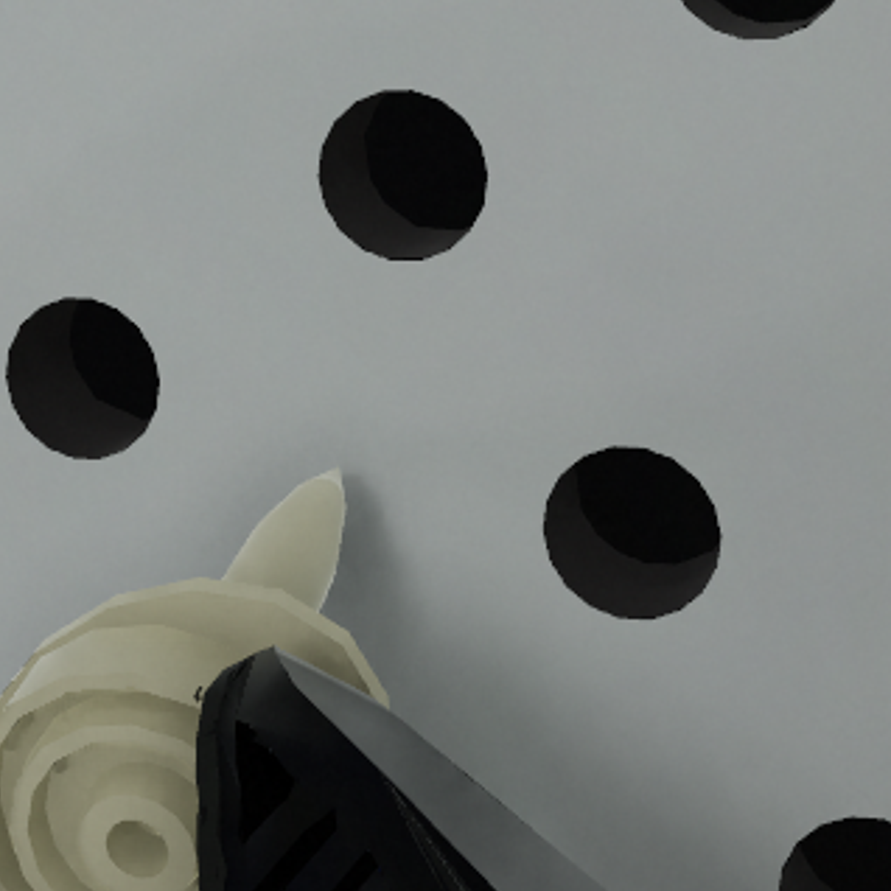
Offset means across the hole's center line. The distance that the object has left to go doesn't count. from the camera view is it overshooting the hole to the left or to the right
to the left
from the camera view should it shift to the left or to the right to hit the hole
to the right
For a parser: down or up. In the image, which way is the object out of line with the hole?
down
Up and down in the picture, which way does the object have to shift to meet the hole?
Up
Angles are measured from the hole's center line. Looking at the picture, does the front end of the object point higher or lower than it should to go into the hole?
higher
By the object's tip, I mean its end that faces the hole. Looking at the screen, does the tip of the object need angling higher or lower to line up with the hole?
Lower
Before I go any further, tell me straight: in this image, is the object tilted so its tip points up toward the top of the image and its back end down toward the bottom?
Yes
